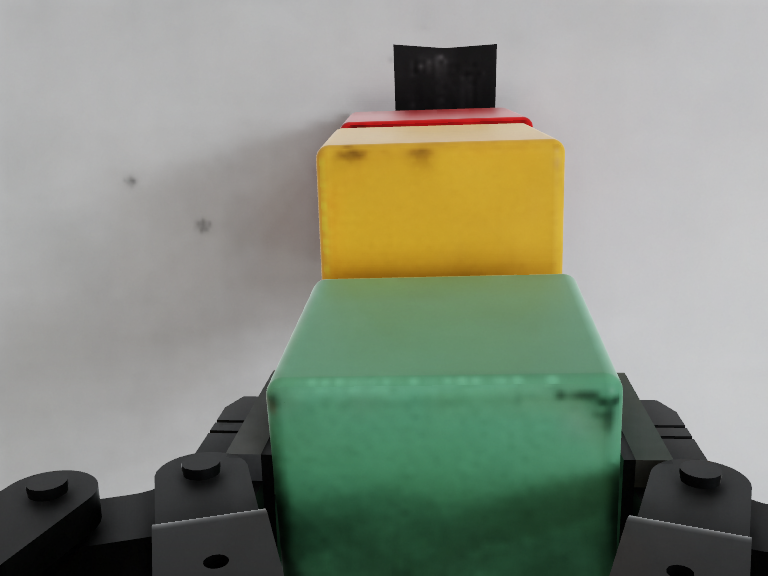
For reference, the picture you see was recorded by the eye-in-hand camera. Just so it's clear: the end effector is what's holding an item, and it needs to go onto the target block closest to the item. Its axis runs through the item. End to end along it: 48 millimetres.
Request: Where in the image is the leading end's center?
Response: [446, 392]

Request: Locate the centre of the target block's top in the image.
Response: [442, 266]

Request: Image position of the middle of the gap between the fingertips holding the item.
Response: [447, 432]

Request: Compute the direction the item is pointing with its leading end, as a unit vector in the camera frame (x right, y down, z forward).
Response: [0.07, -0.31, 0.95]

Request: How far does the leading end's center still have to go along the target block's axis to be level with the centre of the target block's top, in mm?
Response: Hard to tell from nearly end-on: roughly 3 to 21 mm. A side view would help.

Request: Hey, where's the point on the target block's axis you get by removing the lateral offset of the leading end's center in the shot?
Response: [444, 278]

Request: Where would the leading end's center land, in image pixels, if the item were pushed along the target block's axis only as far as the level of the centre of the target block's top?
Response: [444, 376]

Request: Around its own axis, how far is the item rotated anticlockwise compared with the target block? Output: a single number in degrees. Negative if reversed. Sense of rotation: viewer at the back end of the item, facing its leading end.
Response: 1

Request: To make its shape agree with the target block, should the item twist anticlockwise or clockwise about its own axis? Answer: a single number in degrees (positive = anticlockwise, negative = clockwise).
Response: -1

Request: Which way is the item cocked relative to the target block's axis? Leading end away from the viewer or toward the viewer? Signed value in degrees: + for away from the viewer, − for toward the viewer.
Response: -3

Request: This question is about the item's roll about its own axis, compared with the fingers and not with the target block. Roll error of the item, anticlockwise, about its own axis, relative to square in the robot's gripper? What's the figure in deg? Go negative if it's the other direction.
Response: 1

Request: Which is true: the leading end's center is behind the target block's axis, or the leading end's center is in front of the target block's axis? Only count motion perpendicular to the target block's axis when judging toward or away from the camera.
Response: behind
